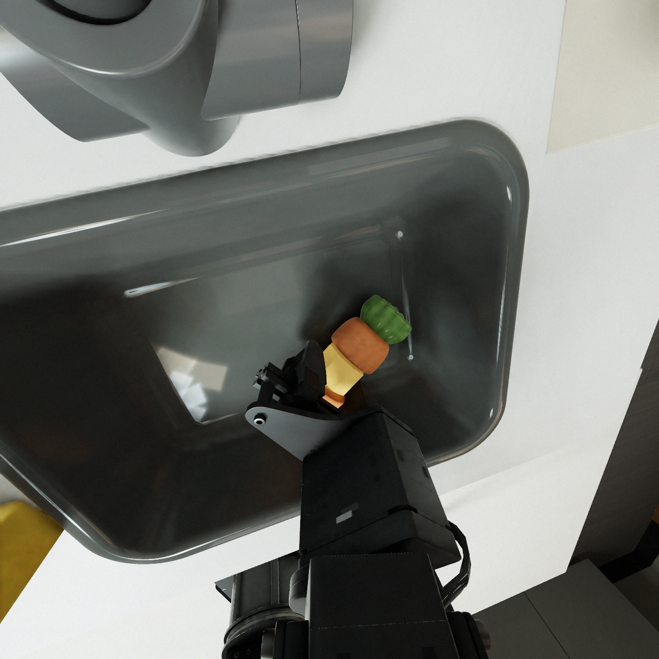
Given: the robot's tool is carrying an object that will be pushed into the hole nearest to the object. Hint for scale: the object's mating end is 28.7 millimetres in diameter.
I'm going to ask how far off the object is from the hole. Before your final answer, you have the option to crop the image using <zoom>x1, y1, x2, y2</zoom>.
<zoom>310, 340, 410, 440</zoom>
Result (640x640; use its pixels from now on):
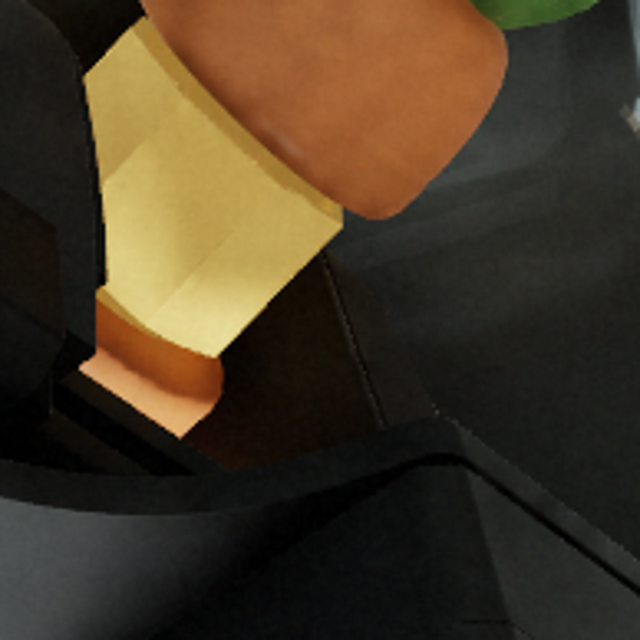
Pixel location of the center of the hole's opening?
(254, 103)
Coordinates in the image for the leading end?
(239, 115)
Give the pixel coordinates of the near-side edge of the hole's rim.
(237, 121)
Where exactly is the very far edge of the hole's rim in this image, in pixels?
(269, 88)
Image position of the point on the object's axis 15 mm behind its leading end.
(141, 219)
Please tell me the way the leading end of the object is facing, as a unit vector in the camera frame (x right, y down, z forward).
[0.67, -0.74, -0.12]
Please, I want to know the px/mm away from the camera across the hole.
1.5
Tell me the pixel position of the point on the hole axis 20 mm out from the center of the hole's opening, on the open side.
(125, 238)
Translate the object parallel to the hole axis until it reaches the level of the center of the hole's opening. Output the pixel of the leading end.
(250, 104)
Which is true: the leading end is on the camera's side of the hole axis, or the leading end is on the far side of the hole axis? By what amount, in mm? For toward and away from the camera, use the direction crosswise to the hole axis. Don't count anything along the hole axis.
Unclear from this view: somewhere between 8.0 mm to the camera's side and 2.0 mm to the far side. I'd look again from closer, or from another side.
